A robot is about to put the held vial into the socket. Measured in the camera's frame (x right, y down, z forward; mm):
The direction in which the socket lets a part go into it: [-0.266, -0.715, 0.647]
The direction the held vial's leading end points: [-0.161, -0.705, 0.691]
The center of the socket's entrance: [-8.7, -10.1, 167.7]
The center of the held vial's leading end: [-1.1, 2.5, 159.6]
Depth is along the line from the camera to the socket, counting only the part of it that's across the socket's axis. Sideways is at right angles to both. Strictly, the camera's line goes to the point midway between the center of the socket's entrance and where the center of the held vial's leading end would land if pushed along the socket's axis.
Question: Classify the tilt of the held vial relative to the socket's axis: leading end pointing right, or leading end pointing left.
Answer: Right
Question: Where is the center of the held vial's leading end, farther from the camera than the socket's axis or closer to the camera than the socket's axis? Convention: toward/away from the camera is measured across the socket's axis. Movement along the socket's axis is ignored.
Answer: Farther
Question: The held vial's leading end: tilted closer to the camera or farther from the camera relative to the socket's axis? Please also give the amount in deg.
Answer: Farther, 3.5°
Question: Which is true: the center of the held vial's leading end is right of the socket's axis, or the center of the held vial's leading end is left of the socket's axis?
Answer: Right
